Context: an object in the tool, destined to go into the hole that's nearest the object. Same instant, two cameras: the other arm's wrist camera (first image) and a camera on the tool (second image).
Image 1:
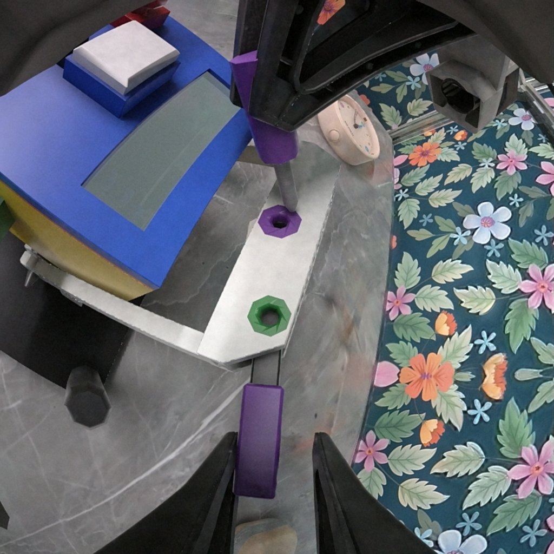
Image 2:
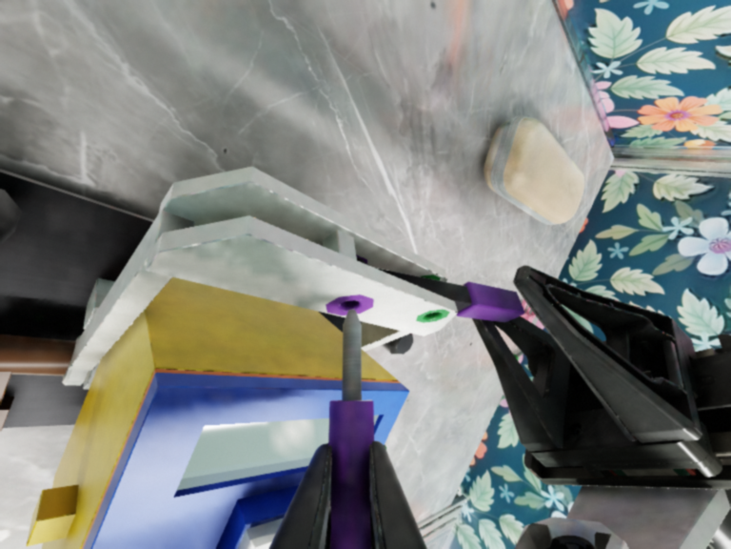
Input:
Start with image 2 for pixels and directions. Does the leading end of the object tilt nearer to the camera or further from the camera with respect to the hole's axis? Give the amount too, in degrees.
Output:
nearer, 8°

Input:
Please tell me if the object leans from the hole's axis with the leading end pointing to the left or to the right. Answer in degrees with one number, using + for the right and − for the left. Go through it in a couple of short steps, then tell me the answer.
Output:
Leading end at (352, 310)
50 mm back along its center line: (351, 484)
If it were straight, that would be at (374, 487)
The difference has a component of 23.1 px to the left
At about 3.73 px/mm, that's 23.1 / 3.73 = 6.2 mm
Its back end leans asin(6.2 / 50) = 7° that way, so its leading end points to the right
=> +7

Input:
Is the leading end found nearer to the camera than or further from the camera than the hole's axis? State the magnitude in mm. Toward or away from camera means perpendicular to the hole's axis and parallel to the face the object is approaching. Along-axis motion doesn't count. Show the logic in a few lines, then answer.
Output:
Image 2: leading end at (352, 310), hole at (350, 305)
Image 1: leading end at (292, 210), hole at (279, 220)
Let g be the gap along the axis, d the offset away from image 2's camera, and s the offset to the right in image 2
s ≈ 0.5 mm
In image 2 it looks 1.5 mm out along the axis: 0.92 g + 0.4 d = 1.5
In image 1 it looks 5.2 mm across the axis (right is positive): -0.88 d + 0.47 s = 5.2
Solving: g = 4.1 mm, d = -5.6 mm
=> nearer, 5.6 mm
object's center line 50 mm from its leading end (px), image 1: (264, 95)
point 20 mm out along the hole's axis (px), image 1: (279, 185)
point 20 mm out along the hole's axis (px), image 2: (357, 361)
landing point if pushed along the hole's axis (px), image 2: (350, 299)
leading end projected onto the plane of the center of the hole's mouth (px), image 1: (292, 216)

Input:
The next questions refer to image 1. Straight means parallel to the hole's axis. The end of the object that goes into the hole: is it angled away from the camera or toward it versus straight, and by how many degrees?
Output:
Toward the camera, 2°
